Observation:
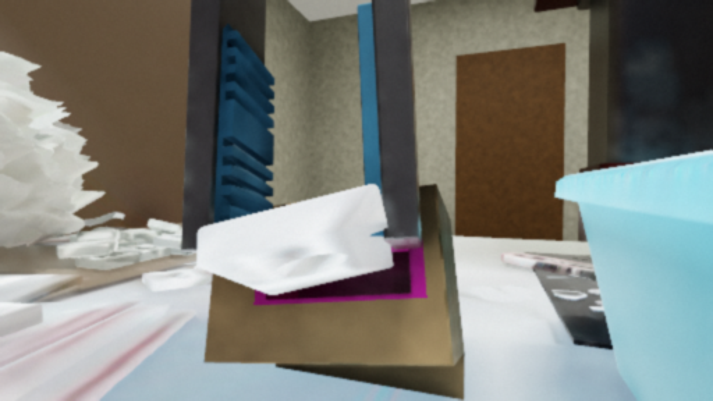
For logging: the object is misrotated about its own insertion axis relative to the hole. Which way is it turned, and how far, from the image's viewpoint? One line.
counterclockwise 11 degrees

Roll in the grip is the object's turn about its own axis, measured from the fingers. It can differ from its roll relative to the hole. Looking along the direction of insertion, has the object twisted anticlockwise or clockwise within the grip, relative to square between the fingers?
anticlockwise

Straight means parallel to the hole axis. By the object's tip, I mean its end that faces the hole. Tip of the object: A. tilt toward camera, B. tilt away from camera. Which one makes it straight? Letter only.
A

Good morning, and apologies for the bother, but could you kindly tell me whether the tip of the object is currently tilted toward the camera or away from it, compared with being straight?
Away

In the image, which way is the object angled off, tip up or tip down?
Tip down

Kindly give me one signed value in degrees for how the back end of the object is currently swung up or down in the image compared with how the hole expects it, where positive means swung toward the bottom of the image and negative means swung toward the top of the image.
-9°
